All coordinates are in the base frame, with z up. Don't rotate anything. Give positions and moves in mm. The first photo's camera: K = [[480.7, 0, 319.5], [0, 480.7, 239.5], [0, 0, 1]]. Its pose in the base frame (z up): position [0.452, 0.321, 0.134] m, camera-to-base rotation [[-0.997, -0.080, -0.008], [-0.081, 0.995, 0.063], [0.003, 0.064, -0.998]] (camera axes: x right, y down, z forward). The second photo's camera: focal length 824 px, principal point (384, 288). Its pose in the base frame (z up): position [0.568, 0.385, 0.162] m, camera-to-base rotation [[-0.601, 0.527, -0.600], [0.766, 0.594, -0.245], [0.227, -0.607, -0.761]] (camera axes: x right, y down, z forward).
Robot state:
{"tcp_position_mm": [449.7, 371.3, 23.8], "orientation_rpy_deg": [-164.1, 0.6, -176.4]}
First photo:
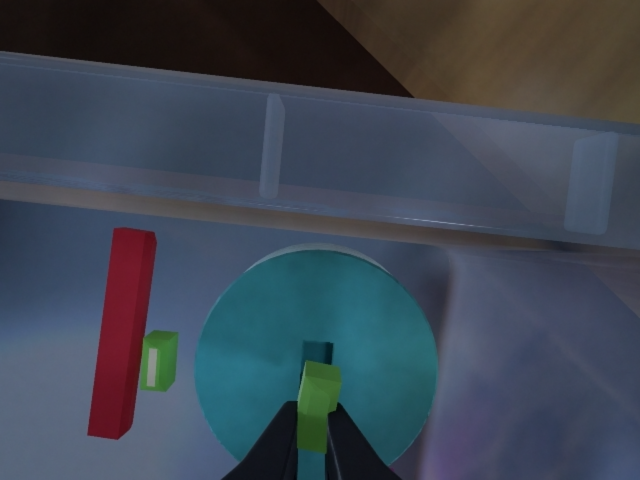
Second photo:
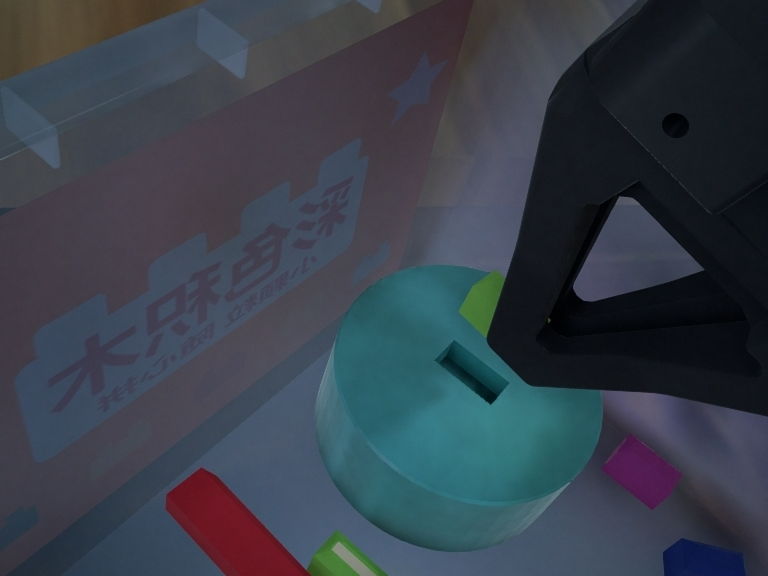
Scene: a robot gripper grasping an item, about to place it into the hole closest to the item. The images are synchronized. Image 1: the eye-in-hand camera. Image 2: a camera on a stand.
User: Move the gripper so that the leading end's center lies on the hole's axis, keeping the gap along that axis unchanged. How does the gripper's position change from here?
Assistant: [-0.1, 0.3, 0.0]
